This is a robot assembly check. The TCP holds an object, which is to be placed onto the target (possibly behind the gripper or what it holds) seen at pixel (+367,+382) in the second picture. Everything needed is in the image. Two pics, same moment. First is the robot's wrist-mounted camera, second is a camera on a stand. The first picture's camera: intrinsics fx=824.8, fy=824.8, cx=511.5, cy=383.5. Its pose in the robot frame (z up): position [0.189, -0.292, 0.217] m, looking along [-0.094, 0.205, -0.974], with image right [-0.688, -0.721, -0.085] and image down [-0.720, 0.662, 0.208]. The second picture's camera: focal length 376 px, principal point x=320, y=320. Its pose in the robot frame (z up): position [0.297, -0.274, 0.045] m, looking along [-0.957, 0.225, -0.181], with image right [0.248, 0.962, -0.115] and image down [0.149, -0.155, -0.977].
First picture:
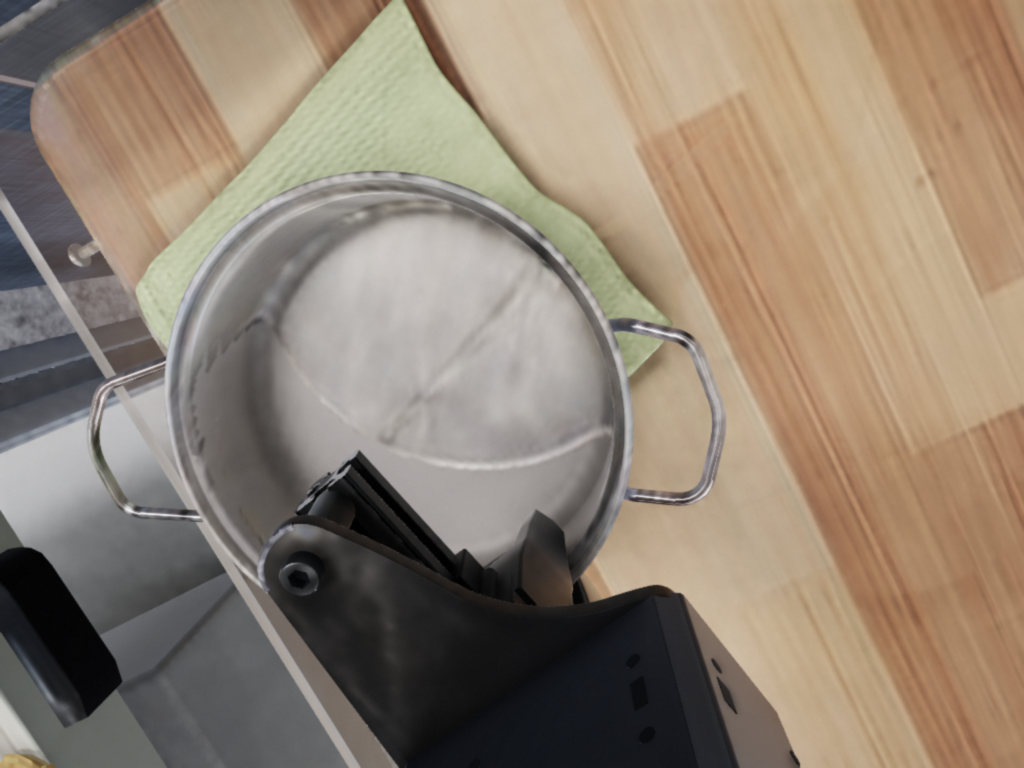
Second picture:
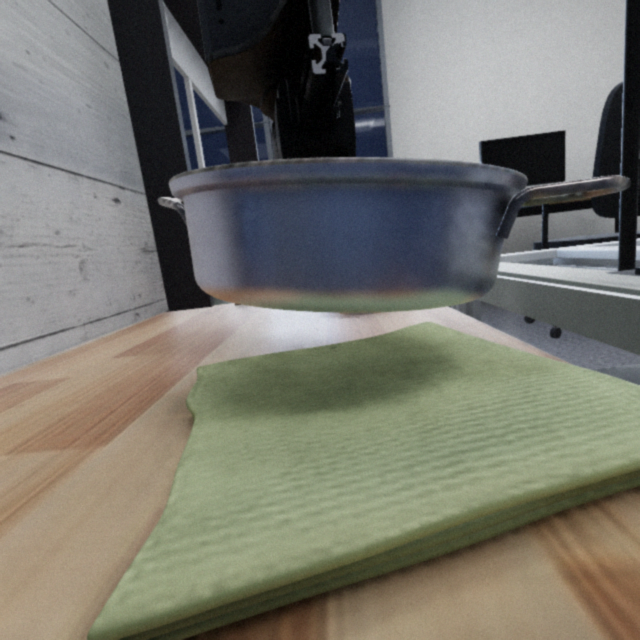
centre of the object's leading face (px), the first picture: x=430, y=390
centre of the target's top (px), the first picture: x=400, y=312
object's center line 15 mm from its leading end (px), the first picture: x=409, y=406
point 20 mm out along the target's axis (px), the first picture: x=381, y=322
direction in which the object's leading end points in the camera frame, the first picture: [0.21, -0.22, 0.95]
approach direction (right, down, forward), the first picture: [0.09, -0.21, 0.97]
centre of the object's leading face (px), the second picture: x=342, y=287
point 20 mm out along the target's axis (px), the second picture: x=360, y=311
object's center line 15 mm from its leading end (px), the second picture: x=342, y=239
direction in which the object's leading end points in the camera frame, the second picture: [0.00, 0.97, 0.22]
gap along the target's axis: 25.2 mm
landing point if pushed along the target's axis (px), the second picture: x=350, y=363
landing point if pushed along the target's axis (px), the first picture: x=447, y=369

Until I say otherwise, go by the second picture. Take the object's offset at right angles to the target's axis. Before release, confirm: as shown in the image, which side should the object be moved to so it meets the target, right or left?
Right

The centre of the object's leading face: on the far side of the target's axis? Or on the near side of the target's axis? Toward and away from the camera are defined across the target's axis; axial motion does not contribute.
far side

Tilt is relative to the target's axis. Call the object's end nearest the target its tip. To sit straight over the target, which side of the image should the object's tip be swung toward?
Right

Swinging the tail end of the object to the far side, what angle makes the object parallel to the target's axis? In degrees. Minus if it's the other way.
1.9

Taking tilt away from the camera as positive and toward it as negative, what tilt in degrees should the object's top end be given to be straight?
+1.9°

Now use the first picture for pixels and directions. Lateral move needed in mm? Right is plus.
-12.1 mm

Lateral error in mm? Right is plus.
12.1 mm
